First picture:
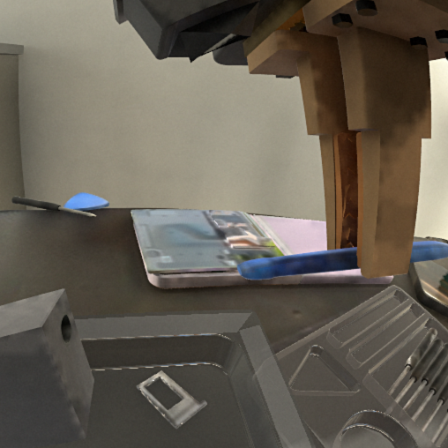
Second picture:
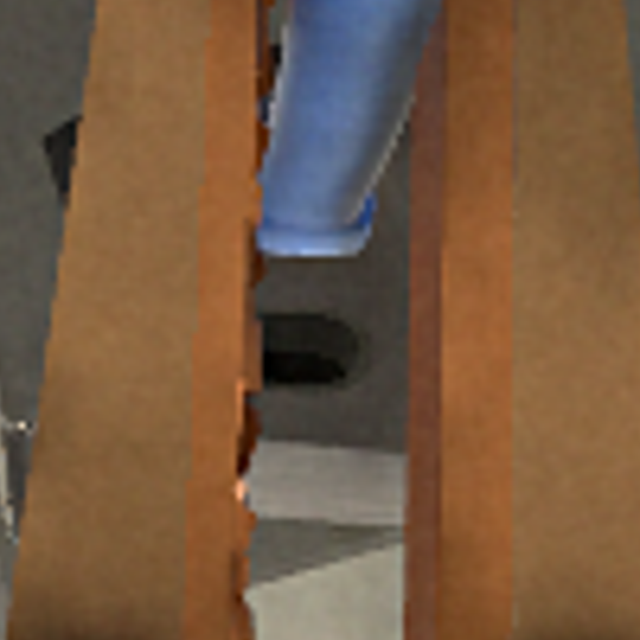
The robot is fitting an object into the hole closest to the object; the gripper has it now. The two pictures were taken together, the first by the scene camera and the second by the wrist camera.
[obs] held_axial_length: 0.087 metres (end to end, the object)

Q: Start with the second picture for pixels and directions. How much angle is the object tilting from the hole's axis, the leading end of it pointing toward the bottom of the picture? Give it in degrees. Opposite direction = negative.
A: 1
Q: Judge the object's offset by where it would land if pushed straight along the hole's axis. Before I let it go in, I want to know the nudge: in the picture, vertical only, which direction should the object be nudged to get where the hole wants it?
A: Up
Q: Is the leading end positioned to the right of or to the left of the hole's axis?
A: left
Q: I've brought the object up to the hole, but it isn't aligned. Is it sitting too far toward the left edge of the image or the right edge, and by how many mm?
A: The left edge, 2.4 mm
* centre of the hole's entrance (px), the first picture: (66, 328)
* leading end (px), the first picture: (237, 272)
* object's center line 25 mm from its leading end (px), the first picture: (327, 259)
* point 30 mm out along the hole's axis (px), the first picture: (190, 301)
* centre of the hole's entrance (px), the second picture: (296, 348)
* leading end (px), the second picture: (293, 241)
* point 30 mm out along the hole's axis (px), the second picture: (321, 235)
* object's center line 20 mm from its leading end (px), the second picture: (320, 127)
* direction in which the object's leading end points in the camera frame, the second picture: [-0.04, 0.30, 0.95]
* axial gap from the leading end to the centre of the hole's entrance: 4.26 cm
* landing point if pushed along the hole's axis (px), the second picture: (263, 402)
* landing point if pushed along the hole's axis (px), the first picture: (62, 309)
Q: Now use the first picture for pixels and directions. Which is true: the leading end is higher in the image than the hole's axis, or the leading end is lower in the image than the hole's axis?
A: higher
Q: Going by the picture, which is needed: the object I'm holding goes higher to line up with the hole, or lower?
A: lower
